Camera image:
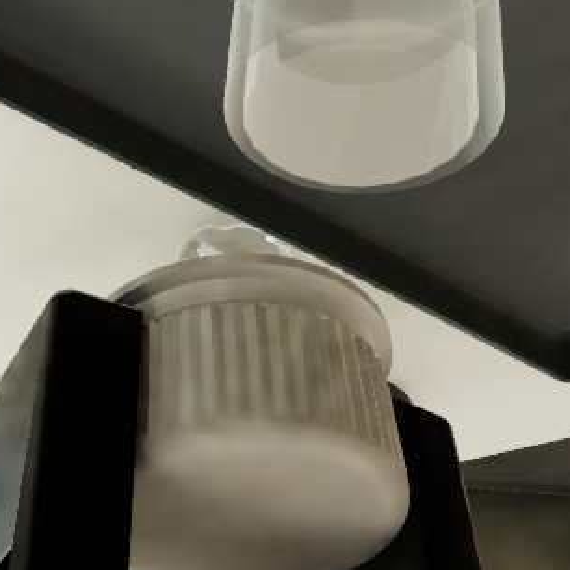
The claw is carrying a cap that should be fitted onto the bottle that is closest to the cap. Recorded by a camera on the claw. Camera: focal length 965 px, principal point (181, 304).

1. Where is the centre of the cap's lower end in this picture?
(232, 358)
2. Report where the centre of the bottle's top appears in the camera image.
(357, 122)
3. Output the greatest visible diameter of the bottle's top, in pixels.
233 px
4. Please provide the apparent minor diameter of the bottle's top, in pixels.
144 px
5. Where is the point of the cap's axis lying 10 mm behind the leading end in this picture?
(239, 456)
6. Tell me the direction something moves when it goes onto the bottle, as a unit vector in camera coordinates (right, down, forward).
[0.11, -0.89, 0.44]
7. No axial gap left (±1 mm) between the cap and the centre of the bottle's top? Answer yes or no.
no
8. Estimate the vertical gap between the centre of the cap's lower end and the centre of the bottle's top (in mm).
25 mm
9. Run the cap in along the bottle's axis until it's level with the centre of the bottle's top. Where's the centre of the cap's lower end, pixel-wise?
(254, 129)
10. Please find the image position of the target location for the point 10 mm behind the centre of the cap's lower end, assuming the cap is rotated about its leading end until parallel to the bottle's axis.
(221, 469)
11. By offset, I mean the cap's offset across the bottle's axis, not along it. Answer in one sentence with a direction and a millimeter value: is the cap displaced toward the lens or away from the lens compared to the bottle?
It is displaced 2 mm away from the lens.
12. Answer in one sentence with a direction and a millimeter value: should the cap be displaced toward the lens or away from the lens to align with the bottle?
It should be displaced 2 mm toward the lens.
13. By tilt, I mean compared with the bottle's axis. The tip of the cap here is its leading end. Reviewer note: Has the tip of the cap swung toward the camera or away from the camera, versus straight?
The tip has swung 14° away from the camera.
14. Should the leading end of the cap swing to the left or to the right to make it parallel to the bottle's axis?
right
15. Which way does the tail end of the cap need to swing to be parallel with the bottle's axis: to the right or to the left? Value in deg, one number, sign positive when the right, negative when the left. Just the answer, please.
-9
